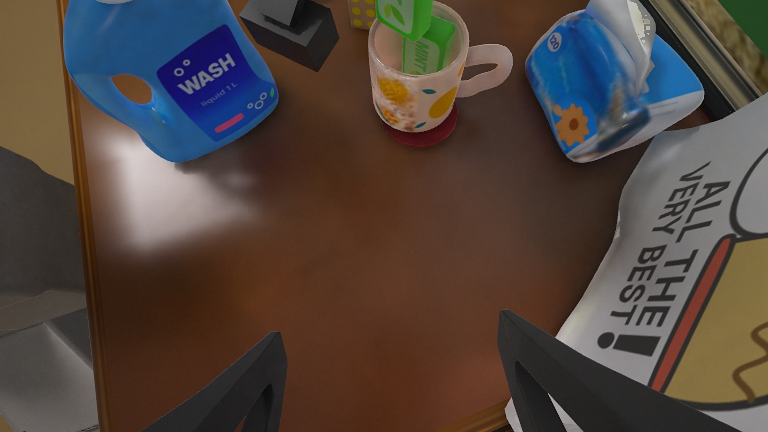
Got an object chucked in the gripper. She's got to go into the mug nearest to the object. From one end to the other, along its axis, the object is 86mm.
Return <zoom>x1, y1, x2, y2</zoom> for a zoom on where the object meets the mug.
<zoom>300, 0, 530, 230</zoom>
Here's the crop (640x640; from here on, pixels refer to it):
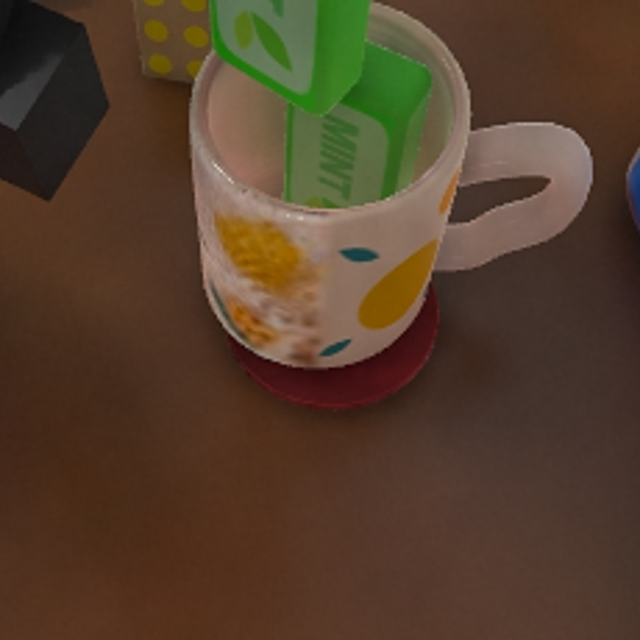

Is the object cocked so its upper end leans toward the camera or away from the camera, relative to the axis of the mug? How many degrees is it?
1° toward

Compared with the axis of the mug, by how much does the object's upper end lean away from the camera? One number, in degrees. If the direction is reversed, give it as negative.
-1

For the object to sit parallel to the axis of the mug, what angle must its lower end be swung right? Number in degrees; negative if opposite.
0

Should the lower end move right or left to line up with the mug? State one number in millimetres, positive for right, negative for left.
15.5

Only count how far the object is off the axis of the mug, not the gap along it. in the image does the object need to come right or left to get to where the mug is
right

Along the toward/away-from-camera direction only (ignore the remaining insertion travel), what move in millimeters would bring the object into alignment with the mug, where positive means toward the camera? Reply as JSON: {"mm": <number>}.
{"mm": 7.2}

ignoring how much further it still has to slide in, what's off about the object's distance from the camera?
it's too far

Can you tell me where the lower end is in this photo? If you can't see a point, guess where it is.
(285, 69)

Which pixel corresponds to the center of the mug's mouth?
(330, 101)

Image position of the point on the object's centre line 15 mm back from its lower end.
(286, 31)

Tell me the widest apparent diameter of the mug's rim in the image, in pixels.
253

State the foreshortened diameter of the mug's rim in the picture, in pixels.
204

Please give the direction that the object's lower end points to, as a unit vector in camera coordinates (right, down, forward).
[0.03, 0.28, 0.96]

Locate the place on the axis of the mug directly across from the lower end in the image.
(331, 88)

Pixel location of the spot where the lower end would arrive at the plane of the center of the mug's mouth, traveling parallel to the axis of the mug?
(285, 82)
